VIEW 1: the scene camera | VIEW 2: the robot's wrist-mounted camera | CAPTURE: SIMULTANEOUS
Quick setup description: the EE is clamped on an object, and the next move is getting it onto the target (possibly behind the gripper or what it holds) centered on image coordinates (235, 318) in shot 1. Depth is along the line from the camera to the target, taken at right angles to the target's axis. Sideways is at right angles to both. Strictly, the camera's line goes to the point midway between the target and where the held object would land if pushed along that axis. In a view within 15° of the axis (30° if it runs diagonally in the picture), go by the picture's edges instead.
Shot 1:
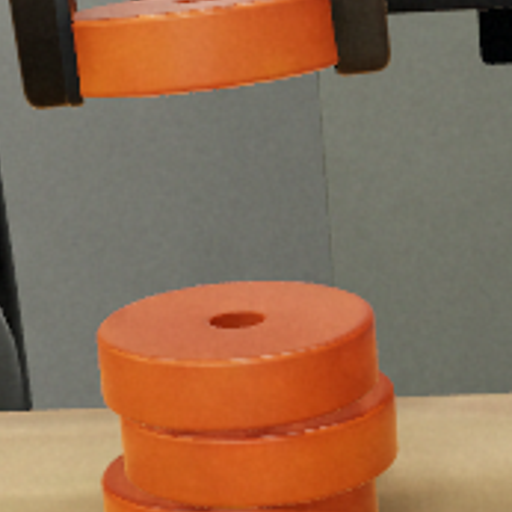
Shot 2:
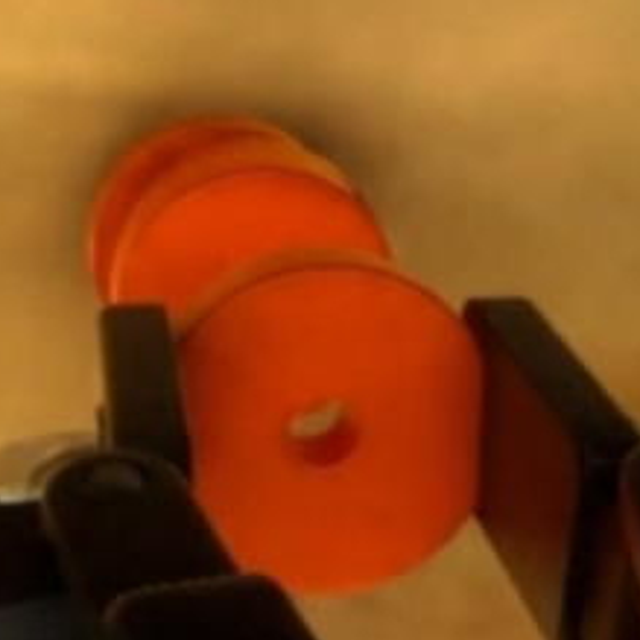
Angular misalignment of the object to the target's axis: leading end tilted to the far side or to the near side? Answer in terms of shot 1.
near side

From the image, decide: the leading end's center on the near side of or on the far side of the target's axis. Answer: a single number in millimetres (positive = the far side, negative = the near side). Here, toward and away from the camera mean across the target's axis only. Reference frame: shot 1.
0.4

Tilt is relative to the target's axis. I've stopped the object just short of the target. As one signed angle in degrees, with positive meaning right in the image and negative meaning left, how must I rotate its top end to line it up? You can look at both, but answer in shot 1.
3°
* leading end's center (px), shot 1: [211, 78]
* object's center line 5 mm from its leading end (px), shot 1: [205, 39]
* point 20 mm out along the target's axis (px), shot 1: [222, 171]
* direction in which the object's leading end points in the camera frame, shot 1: [0.12, 0.96, 0.26]
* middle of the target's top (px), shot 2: [258, 304]
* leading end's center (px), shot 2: [309, 405]
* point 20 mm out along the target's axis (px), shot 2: [290, 365]
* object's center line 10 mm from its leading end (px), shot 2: [325, 435]
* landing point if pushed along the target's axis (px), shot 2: [255, 301]
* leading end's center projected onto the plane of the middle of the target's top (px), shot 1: [232, 318]

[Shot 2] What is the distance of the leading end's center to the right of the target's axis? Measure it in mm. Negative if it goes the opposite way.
-0.2
